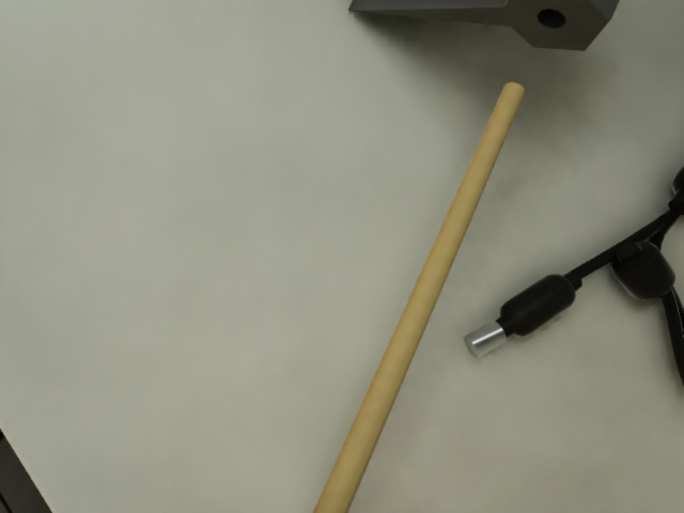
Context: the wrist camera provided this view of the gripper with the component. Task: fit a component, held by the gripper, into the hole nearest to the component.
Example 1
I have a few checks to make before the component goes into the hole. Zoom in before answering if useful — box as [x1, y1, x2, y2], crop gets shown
[400, 0, 660, 260]
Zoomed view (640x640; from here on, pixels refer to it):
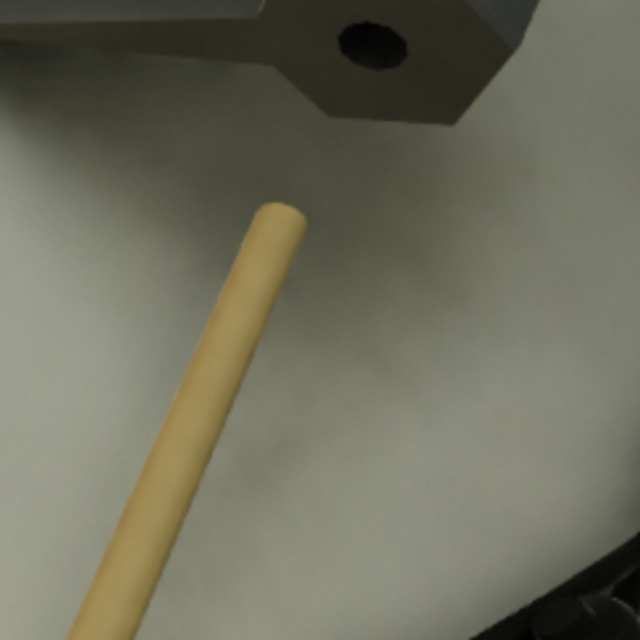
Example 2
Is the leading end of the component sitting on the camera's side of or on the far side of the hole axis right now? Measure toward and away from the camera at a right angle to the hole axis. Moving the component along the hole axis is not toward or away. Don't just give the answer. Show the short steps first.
Leading end at (281, 219), hole at (372, 46)
Gap along the axis ≈ 11.0 mm
Pushed straight in, it lands at (331, 107)
Its miss has a component of 70.8 px away from the camera
Scale that way ≈ 7.88 px/mm
Offset = 70.8 / 7.88 = 9.0 mm
=> far side
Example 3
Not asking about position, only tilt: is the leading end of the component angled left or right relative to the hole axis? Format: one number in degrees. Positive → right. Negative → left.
0
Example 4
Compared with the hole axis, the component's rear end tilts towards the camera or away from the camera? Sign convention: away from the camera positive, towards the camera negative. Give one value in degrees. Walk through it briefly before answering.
If it were straight, the component would be seen about 61° from end-on
It's seen about 56° from end-on
Its rear end leans 61 - 56 = 5° towards the camera, so its leading end points away from the camera
=> -5
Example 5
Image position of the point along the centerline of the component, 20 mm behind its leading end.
(193, 423)
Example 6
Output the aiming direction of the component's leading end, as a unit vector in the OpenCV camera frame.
[0.42, -0.88, 0.20]
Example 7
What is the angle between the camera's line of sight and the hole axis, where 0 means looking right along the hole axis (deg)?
54
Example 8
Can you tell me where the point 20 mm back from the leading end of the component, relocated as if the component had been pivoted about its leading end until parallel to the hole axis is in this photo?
(188, 431)
